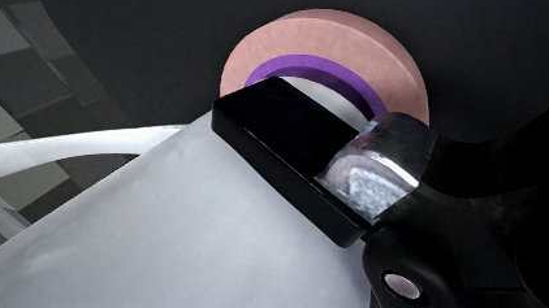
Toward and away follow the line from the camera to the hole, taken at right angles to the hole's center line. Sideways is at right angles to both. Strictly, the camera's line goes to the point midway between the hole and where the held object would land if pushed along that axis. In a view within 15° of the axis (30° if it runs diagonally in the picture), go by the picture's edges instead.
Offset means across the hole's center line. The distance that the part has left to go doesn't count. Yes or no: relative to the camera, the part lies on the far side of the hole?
No
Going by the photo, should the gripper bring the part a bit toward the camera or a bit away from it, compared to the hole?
A bit away from the camera, 9 mm.
